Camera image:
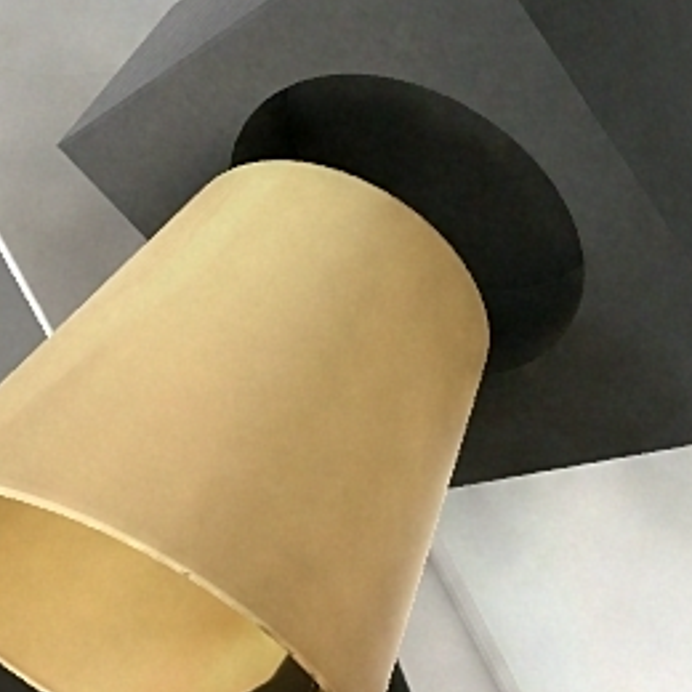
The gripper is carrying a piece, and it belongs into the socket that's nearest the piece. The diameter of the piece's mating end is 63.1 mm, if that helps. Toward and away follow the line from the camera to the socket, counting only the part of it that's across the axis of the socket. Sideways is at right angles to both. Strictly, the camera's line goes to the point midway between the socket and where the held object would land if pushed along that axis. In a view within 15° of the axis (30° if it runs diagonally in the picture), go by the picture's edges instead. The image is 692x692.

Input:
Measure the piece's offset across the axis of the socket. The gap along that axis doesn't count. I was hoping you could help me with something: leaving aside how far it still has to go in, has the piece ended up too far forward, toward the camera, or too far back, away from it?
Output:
back
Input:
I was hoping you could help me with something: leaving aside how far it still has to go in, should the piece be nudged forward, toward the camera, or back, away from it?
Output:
forward
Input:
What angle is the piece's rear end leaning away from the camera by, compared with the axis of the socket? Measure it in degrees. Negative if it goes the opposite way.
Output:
0
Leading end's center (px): (337, 293)
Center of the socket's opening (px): (400, 242)
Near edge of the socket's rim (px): (477, 112)
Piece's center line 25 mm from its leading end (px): (275, 395)
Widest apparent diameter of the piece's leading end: 330 px
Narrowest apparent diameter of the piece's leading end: 209 px
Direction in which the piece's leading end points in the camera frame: [0.40, -0.77, 0.49]
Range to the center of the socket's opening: 20.5 cm
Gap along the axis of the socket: 7 mm
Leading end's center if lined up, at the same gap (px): (384, 269)
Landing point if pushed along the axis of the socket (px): (353, 266)
